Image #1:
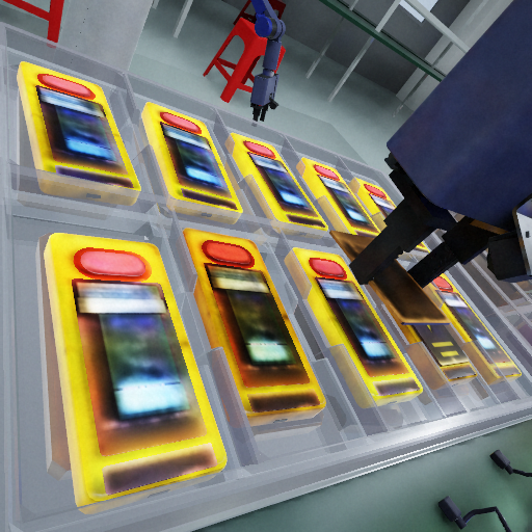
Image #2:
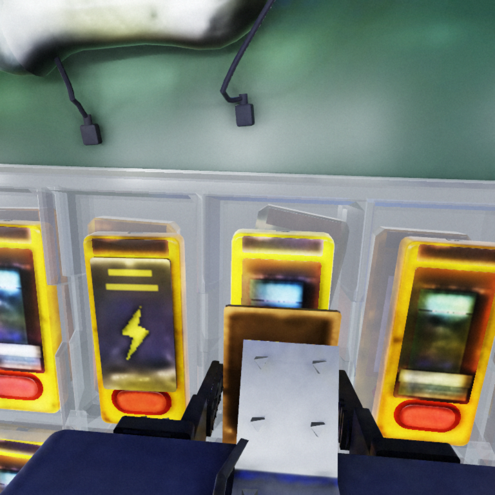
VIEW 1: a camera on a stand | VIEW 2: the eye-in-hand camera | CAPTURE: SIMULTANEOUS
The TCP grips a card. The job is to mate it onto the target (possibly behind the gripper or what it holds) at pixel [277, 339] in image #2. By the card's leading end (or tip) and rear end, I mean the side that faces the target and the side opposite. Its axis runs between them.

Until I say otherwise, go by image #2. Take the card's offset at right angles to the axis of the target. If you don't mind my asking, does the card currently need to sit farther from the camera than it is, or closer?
closer

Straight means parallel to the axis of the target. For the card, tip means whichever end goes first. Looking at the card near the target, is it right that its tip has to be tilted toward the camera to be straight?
No
